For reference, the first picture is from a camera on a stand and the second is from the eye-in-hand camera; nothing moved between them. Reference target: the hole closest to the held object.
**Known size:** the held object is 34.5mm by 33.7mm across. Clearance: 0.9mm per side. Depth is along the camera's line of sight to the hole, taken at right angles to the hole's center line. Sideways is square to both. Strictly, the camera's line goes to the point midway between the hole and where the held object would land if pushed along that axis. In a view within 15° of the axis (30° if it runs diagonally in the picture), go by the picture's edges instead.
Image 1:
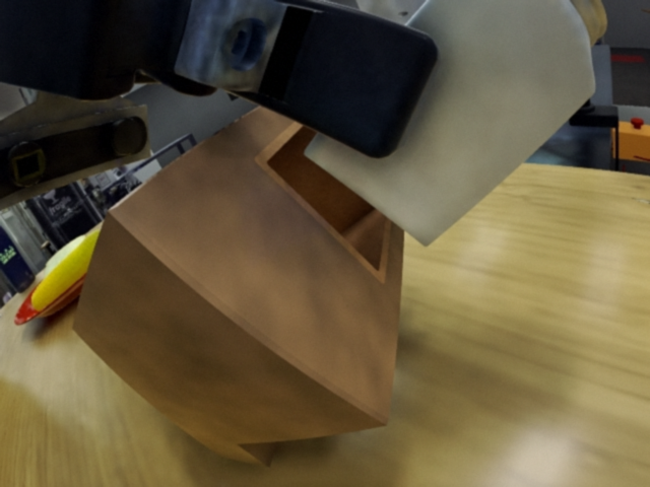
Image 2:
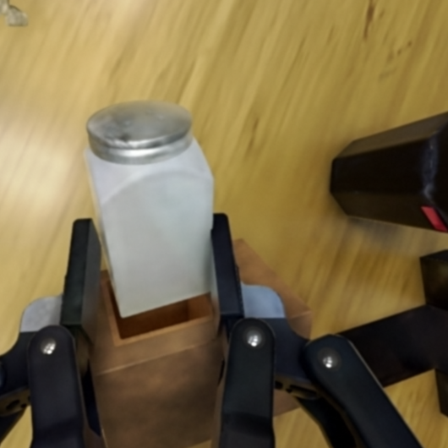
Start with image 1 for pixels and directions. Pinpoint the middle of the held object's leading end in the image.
[373, 171]

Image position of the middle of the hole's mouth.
[340, 184]

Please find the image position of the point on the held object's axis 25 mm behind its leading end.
[441, 98]

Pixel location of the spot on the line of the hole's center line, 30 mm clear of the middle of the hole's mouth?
[432, 112]

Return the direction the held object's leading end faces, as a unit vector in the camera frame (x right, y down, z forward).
[-0.57, 0.59, 0.57]

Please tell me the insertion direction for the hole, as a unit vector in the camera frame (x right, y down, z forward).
[-0.68, 0.48, 0.55]

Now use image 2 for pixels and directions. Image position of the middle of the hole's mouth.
[156, 296]

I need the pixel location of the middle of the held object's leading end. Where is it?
[154, 274]

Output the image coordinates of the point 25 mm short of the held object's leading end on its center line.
[149, 225]

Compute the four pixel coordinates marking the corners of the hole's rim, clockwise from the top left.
[106, 281], [184, 262], [215, 313], [120, 340]

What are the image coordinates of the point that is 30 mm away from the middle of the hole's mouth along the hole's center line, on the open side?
[149, 232]

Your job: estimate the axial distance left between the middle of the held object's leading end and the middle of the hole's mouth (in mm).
9

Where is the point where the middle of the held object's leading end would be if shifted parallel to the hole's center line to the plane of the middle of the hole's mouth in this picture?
[156, 292]

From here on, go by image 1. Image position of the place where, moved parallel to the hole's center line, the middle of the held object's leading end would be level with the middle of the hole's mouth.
[346, 191]

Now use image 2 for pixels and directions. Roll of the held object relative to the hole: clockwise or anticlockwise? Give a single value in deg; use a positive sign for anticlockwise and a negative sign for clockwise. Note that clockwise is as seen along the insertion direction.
1.1

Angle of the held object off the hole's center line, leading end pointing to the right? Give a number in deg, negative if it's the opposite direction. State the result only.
-0.5

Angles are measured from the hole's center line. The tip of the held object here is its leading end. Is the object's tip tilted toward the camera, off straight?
No.

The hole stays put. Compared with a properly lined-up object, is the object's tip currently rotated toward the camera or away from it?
The tip is rotated 9.3° away from the camera.

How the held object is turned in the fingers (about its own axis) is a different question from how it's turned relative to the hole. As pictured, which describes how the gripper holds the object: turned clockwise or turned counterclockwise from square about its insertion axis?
It's held turned counterclockwise from square.

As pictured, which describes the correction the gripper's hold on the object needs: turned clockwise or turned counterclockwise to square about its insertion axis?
It needs to be turned clockwise.

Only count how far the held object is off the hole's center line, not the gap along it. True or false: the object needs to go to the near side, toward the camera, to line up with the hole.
True

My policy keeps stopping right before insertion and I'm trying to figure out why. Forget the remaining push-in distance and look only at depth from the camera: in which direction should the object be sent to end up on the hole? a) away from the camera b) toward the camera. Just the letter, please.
b
